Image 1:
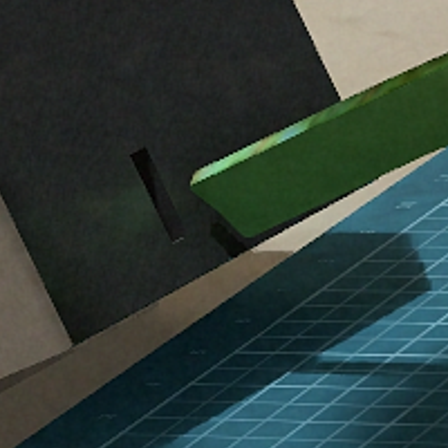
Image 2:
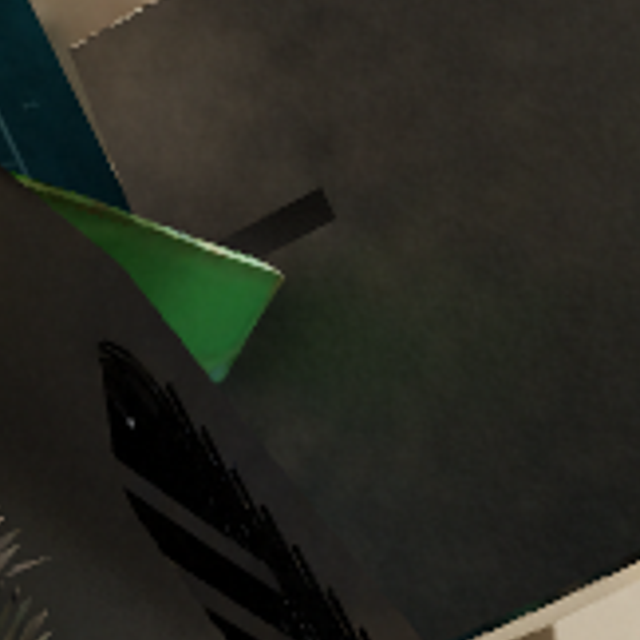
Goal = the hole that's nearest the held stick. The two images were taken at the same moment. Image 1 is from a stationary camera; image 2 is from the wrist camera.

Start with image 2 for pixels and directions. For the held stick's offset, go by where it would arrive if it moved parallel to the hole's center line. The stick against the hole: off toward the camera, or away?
toward the camera

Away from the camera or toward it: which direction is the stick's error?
Toward the camera.

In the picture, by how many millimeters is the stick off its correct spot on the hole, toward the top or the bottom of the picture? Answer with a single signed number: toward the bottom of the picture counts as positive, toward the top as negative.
+7 mm

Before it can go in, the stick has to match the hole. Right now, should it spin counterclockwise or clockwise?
clockwise

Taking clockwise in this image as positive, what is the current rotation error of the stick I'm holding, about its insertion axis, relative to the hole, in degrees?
-32.7°
